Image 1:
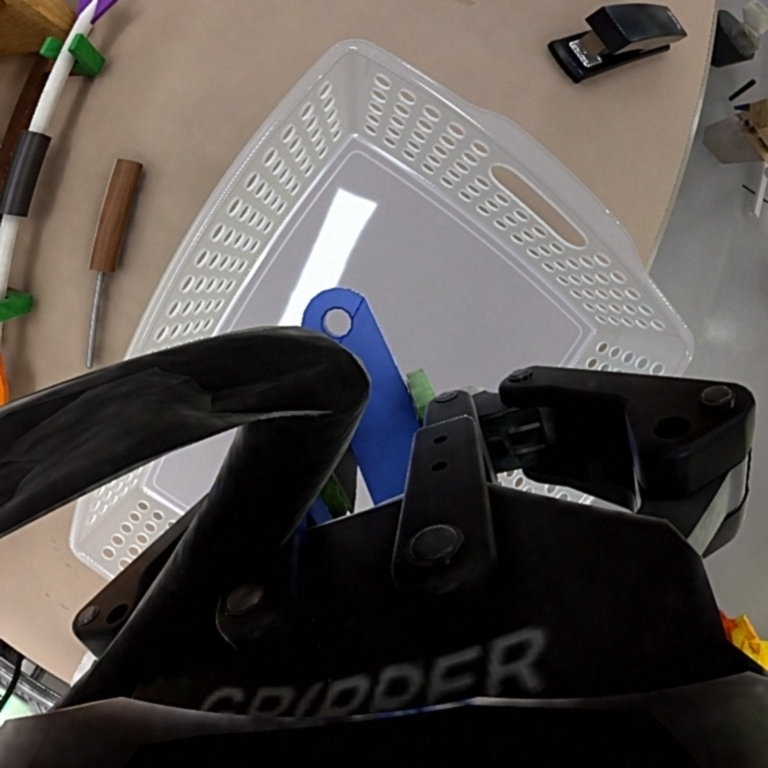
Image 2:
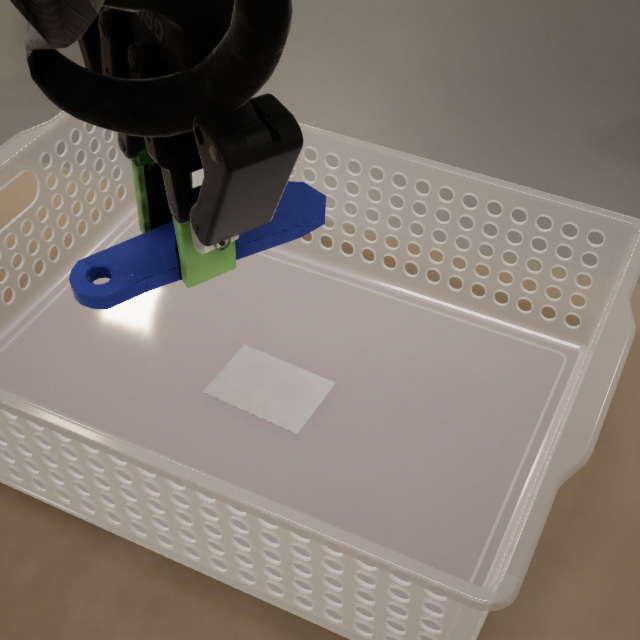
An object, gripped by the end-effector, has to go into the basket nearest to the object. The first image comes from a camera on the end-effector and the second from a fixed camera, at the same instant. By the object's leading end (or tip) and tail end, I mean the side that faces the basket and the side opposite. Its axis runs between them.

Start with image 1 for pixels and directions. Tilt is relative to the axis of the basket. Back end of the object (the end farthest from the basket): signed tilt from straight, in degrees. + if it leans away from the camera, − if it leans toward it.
-2°

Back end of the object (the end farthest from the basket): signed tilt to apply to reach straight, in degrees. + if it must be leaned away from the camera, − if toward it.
2°

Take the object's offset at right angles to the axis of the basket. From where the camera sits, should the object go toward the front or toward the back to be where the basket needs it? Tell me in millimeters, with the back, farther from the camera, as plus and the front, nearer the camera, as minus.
+19.1 mm

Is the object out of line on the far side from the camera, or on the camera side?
On the camera side, 19.1 mm.

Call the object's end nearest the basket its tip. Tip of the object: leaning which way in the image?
Right

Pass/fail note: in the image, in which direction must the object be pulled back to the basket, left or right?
Left

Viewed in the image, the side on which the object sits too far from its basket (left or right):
Right

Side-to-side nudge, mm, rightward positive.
-10.7 mm
